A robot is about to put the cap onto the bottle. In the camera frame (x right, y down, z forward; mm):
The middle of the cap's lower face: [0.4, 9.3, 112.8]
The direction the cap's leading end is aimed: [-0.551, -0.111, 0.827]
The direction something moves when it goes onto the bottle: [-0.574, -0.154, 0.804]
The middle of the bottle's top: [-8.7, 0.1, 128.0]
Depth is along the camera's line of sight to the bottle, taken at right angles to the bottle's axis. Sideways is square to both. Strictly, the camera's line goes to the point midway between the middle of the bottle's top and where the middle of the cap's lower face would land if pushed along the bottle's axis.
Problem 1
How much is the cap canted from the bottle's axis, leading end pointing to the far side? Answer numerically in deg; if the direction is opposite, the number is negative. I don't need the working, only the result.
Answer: 2.5
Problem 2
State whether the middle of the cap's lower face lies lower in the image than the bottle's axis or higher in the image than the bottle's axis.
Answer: lower
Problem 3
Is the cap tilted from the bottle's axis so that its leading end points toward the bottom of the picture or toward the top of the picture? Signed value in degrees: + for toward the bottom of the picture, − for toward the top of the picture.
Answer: 1.8
